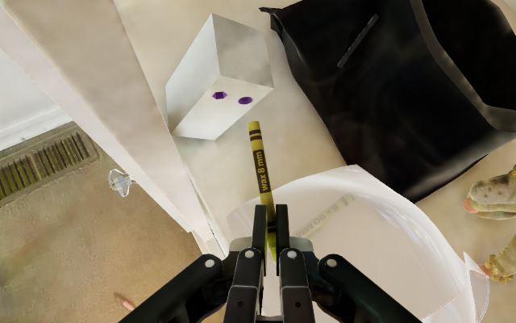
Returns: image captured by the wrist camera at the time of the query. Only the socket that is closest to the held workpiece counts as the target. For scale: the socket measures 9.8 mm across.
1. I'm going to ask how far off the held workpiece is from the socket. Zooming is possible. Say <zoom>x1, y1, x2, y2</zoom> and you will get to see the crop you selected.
<zoom>190, 70, 290, 170</zoom>
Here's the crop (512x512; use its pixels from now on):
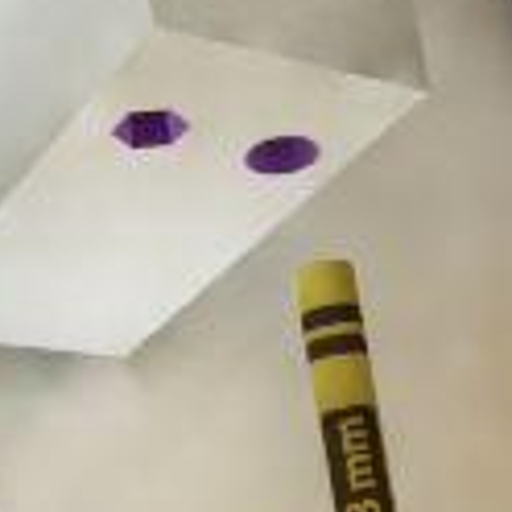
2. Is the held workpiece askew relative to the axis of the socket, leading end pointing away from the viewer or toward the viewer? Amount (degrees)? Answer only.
8° toward
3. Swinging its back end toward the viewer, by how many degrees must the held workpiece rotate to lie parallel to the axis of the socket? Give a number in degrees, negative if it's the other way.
+8
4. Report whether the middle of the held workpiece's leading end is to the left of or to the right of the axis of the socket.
right
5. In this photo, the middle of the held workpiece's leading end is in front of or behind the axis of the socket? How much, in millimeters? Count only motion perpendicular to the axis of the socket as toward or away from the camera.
1 mm behind
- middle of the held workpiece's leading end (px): (322, 268)
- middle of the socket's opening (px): (282, 155)
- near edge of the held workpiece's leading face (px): (321, 259)
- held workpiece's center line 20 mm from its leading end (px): (348, 415)
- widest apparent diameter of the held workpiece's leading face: 62 px
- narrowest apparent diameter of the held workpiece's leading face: 18 px
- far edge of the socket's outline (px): (285, 173)
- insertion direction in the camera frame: [-0.15, -0.94, 0.31]
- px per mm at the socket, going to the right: 7.5
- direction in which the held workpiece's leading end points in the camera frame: [-0.17, -0.97, 0.17]
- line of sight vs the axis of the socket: 61°
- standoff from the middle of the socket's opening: 17 mm
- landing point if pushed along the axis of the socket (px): (303, 154)
